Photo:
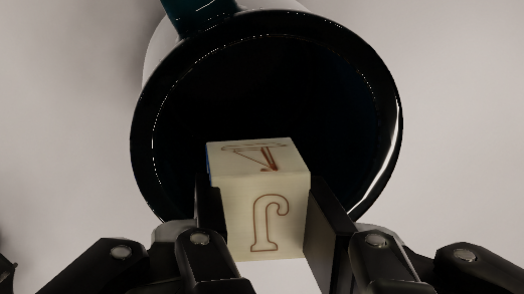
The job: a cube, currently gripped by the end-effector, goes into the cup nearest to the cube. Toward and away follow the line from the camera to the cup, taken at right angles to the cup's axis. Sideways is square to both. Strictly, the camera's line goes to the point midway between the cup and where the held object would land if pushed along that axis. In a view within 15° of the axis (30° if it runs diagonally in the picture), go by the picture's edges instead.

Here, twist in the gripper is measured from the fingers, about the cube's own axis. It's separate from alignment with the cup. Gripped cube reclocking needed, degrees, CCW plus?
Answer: -5°
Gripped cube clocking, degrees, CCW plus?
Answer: +5°
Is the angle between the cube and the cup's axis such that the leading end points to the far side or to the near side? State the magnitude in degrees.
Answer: far side, 5°
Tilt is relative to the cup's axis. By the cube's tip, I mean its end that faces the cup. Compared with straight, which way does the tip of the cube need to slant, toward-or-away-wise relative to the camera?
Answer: Toward the camera
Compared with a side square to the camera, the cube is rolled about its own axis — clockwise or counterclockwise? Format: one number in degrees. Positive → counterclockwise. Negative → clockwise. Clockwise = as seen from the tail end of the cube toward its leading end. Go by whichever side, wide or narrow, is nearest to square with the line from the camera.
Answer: -14
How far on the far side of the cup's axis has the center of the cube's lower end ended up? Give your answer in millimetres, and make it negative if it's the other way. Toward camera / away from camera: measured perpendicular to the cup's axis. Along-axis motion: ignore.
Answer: 1.6
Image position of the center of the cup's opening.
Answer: (268, 147)
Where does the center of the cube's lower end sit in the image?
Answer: (249, 177)
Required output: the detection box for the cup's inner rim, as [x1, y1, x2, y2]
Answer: [154, 37, 380, 241]
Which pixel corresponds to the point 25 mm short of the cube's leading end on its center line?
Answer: (259, 212)
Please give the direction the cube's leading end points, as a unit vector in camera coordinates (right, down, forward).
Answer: [-0.01, -0.28, 0.96]
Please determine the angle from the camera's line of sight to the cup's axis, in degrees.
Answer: 29°
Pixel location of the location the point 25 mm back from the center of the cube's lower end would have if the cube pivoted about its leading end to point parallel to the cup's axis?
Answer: (262, 217)
